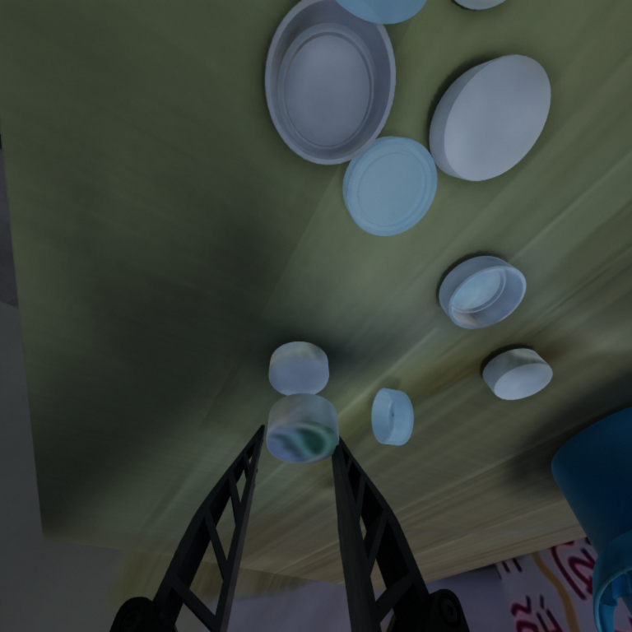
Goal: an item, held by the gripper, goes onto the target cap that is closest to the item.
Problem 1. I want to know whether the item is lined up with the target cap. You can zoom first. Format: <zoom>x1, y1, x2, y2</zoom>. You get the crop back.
<zoom>230, 310, 390, 470</zoom>
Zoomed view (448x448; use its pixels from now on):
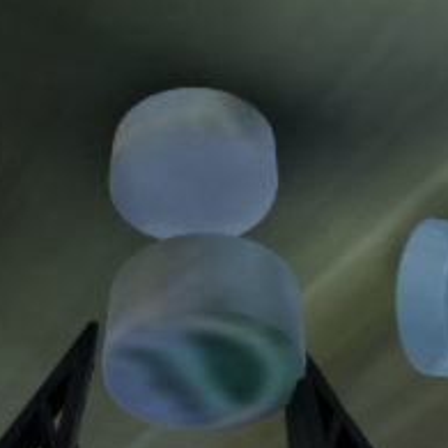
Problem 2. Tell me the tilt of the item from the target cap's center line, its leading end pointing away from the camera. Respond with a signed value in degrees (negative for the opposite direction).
4
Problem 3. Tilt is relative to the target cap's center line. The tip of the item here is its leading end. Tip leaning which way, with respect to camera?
Away from the camera.
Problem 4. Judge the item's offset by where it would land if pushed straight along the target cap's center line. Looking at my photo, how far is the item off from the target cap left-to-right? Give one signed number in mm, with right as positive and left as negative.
+2.9 mm
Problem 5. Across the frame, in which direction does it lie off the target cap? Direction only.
right
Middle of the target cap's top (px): [193, 192]
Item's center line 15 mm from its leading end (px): [204, 378]
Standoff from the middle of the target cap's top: 23.4 mm
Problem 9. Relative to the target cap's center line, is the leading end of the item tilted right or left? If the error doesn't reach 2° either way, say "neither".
neither
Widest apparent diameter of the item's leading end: 188 px
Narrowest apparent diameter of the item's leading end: 124 px
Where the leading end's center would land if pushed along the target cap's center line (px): [207, 193]
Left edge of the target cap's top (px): [107, 191]
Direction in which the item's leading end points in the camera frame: [-0.03, -0.51, 0.86]
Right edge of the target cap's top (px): [277, 194]
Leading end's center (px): [205, 297]
